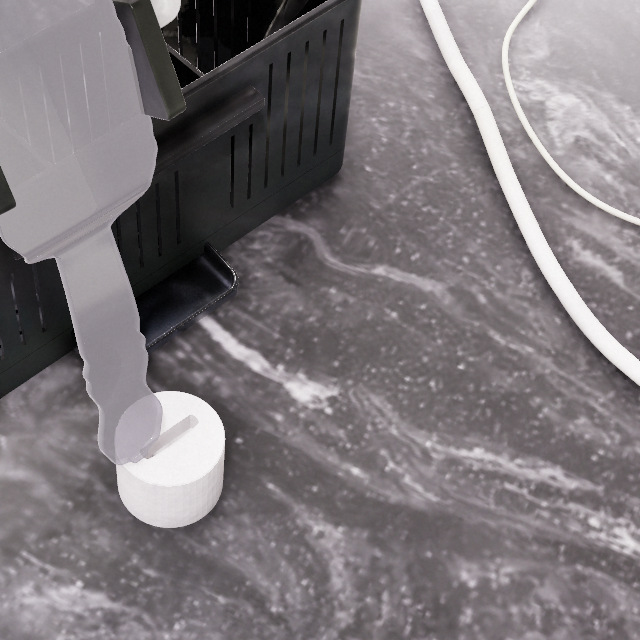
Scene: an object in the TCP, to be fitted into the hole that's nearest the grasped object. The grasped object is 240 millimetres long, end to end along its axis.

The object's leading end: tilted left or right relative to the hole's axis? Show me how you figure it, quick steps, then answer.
Leading end at (139, 458)
50 mm back along its center line: (117, 367)
If it were straight, that would be at (136, 386)
The difference has a component of 17.8 px left
At about 2.93 px/mm, that's 17.8 / 2.93 = 6.1 mm
Its back end leans asin(6.1 / 50) = 7° that way, so its leading end points right
Answer: right

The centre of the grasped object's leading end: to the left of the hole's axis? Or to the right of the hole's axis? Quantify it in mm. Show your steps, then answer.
Leading end at (139, 458), hole at (169, 436)
Gap along the axis ≈ 0.8 mm
Pushed straight in, it lands at (139, 459)
Its miss has a component of 31.0 px left
Scale that way ≈ 2.69 px/mm
Offset = 31.0 / 2.69 = 11.5 mm
Answer: 11.5 mm left

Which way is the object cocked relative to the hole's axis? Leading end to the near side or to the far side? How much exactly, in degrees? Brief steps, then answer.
If it were straight, the object would be seen about 29° from end-on
It's seen about 40° from end-on
Its back end leans 40 - 29 = 11° to the far side, so its leading end points to the near side
Answer: 11° to the near side

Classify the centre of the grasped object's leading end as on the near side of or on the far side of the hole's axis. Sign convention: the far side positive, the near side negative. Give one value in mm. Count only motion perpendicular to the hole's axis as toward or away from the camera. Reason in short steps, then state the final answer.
Leading end at (139, 458), hole at (169, 436)
Gap along the axis ≈ 0.8 mm
Pushed straight in, it lands at (139, 459)
Its miss has a component of 21.7 px to the near side
Scale that way ≈ 2.32 px/mm
Offset = 21.7 / 2.32 = 9.4 mm
Answer: -9.4
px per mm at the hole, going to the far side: 2.3
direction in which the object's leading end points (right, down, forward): [0.06, 0.70, 0.71]
